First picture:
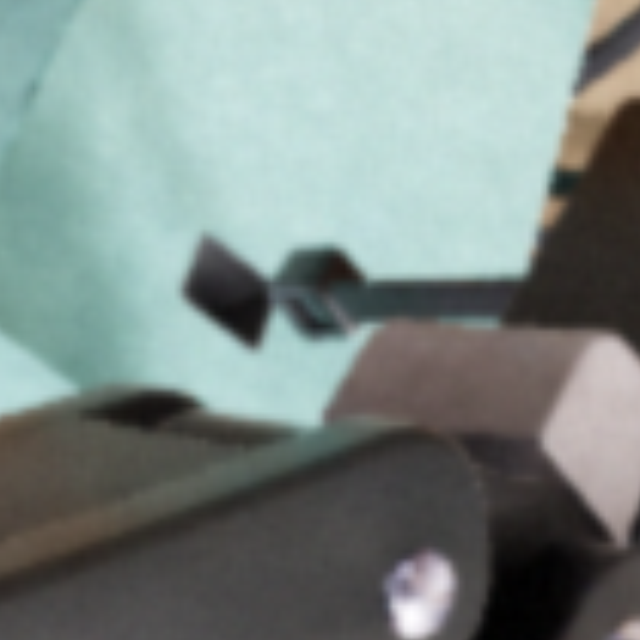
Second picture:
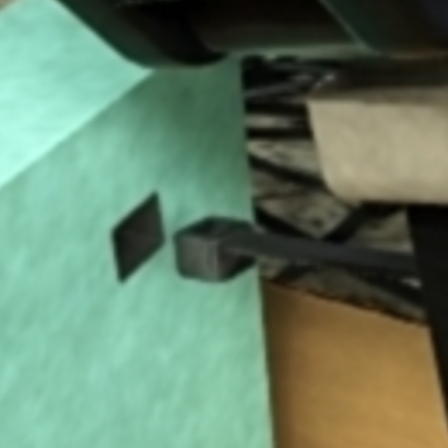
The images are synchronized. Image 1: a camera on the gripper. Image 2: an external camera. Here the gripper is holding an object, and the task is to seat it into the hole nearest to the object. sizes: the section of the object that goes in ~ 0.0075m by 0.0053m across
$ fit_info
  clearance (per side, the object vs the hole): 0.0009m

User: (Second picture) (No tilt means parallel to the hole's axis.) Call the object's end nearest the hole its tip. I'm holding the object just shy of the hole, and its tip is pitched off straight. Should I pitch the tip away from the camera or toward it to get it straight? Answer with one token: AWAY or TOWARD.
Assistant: TOWARD
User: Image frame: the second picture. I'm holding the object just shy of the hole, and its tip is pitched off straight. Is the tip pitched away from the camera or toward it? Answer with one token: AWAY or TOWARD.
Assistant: AWAY
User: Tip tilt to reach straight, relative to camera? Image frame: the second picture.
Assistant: 14° toward the camera.
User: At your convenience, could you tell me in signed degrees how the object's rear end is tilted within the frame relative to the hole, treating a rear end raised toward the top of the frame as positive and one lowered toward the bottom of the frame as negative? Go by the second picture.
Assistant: +4°
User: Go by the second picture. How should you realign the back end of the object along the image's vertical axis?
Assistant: Tilt it down
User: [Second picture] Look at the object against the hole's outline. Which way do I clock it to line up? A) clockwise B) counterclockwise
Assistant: B
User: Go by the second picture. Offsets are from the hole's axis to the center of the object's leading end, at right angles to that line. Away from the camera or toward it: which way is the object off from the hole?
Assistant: toward
